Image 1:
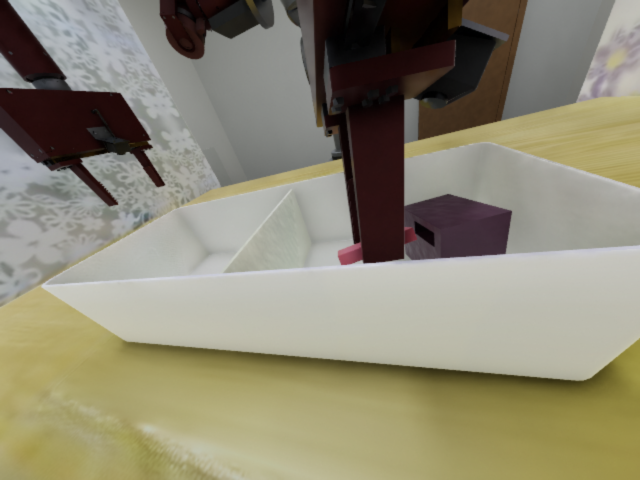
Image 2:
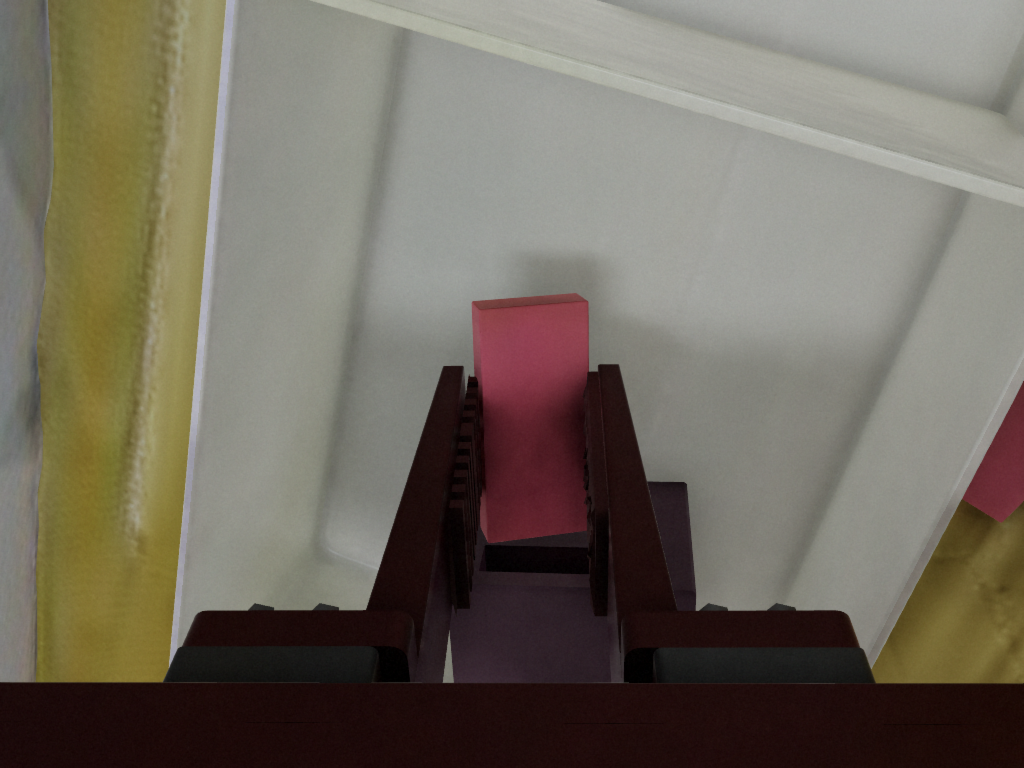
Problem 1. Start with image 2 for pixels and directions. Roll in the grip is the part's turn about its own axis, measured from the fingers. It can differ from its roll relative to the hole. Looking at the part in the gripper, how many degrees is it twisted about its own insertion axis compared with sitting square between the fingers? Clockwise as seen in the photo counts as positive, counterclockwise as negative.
-16°
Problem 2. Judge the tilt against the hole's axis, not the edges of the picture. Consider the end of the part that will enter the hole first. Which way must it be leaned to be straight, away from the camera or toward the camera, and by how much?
Away from the camera, 7°
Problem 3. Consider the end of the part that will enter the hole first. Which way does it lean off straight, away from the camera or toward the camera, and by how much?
Toward the camera, 7°
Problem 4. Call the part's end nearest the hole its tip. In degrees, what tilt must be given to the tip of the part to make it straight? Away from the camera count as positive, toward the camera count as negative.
+7°
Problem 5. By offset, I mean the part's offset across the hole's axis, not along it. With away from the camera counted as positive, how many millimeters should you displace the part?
3 mm
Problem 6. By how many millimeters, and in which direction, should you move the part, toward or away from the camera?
3 mm away from the camera
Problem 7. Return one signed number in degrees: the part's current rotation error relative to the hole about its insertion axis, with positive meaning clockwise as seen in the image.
-20
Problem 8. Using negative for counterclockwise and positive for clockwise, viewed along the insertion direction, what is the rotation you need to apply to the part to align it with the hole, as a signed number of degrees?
+20°
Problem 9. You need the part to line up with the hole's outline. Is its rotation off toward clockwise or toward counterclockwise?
It's off toward counterclockwise.
